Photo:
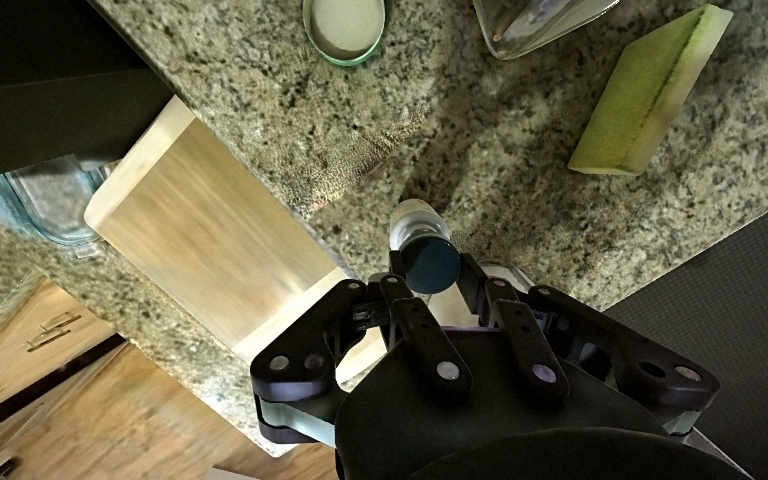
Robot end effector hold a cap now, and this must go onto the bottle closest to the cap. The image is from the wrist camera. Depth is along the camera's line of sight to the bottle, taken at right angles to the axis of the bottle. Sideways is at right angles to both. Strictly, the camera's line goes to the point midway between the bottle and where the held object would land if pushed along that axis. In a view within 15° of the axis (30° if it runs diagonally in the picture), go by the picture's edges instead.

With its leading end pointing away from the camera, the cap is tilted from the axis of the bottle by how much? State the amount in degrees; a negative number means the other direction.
-4

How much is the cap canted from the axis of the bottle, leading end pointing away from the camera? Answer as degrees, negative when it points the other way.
-4
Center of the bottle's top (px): (422, 248)
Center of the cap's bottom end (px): (426, 259)
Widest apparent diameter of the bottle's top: 43 px
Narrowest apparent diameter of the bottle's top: 40 px
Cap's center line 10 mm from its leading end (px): (428, 265)
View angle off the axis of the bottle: 19°
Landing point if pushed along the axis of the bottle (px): (422, 248)
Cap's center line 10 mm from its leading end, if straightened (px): (428, 264)
